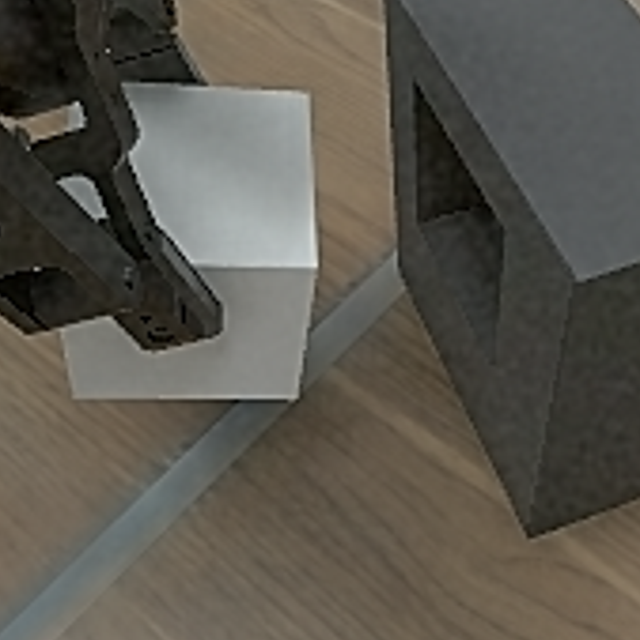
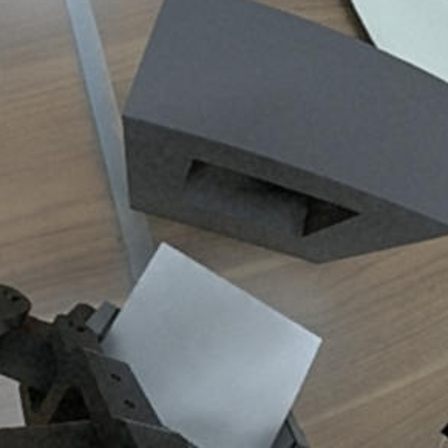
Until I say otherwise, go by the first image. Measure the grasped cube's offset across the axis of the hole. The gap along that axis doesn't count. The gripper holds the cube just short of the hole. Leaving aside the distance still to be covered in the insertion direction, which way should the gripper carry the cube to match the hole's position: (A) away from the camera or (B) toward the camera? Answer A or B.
B
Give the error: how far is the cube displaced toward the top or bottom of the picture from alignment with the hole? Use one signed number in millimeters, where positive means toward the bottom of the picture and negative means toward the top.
-7 mm
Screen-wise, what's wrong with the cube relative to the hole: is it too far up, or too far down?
It's too far up on the screen.
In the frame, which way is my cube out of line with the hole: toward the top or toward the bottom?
top
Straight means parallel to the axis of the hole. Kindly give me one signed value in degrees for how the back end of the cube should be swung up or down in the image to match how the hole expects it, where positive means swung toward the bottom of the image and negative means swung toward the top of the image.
+19°
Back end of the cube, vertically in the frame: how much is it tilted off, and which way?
19°, up
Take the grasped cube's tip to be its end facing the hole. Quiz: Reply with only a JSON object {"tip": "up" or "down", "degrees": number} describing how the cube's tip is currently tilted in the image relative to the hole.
{"tip": "down", "degrees": 19}
